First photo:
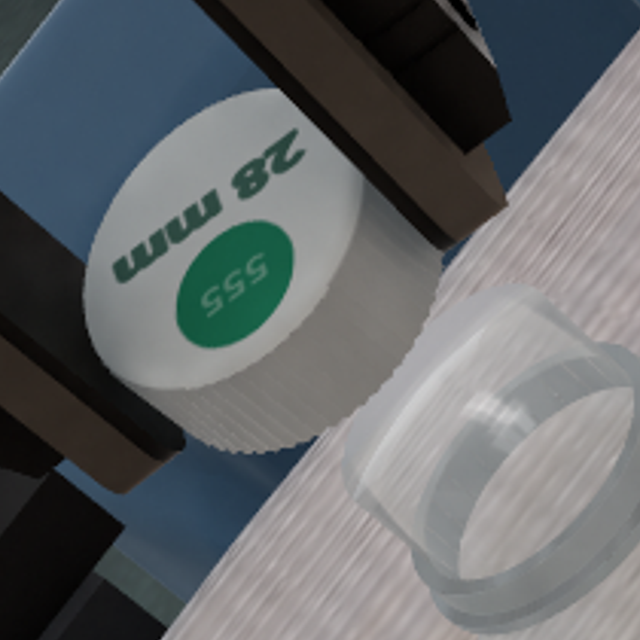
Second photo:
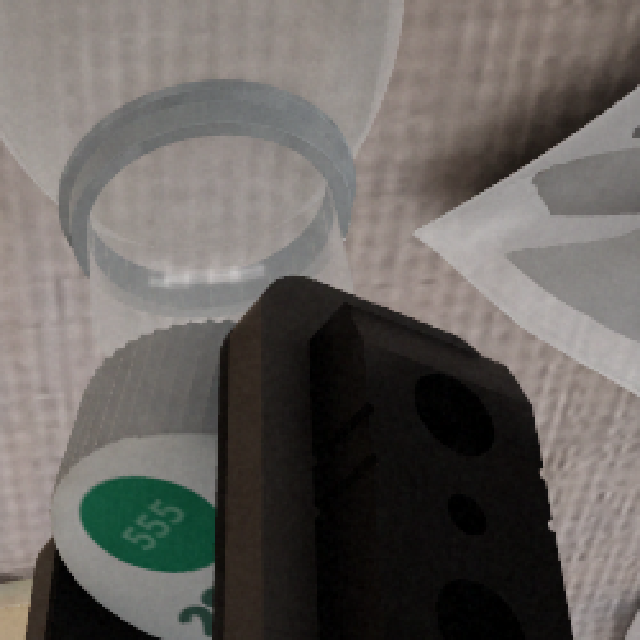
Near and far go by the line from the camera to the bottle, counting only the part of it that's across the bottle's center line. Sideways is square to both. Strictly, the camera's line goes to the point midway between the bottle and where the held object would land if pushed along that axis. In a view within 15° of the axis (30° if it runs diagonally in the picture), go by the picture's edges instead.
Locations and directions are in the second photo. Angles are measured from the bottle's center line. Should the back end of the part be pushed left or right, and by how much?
Right, 16°
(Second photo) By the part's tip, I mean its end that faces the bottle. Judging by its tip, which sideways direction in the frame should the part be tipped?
Left
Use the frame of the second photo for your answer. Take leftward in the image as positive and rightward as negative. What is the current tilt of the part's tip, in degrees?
-16°
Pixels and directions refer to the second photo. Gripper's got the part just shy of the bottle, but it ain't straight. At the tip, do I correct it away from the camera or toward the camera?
Toward
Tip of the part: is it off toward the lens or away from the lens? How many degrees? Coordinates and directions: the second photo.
Away from the lens, 7°
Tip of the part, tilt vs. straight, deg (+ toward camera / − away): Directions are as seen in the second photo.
-7°
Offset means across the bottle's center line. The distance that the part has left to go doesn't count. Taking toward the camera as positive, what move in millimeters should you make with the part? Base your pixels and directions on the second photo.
-2.4 mm
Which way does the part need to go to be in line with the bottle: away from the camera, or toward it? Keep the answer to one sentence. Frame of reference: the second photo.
It needs to go away from the camera.
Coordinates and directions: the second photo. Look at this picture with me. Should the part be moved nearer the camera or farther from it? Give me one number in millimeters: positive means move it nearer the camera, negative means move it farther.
-2.4 mm
